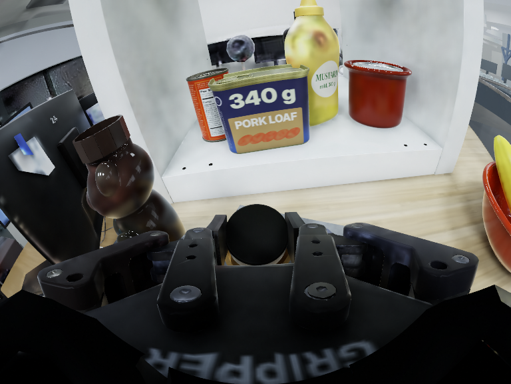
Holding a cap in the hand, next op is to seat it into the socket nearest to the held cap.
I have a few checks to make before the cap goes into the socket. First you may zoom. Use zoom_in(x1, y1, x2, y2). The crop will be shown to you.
zoom_in(180, 190, 310, 320)
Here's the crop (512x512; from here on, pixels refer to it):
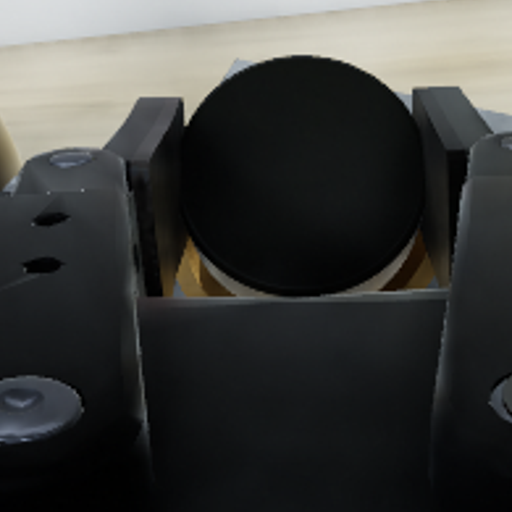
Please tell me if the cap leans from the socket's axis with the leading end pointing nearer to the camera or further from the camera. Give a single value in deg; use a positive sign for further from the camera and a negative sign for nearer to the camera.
22.5
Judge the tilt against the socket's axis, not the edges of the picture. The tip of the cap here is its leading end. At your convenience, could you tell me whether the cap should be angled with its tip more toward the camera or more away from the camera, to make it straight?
Toward
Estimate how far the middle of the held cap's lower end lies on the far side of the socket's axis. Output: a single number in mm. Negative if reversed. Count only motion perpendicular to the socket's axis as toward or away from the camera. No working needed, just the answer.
-3.0
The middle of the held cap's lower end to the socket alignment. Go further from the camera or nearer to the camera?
Further
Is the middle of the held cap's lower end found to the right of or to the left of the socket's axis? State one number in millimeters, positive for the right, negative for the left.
0.2
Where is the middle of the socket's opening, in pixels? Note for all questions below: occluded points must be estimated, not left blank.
[307, 222]
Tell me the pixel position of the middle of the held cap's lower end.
[303, 199]
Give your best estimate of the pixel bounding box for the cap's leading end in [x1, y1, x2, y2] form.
[186, 91, 421, 316]
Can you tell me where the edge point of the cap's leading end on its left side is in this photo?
[187, 224]
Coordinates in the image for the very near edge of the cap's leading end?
[328, 313]
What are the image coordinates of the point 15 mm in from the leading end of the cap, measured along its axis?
[301, 172]
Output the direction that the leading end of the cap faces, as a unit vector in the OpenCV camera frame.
[0.03, 0.48, 0.88]
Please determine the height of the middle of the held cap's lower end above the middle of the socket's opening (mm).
10.5 mm
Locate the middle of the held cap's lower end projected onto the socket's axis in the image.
[299, 186]
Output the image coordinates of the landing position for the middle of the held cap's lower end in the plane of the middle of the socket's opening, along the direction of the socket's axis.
[312, 235]
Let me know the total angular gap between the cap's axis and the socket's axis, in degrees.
22.7 degrees
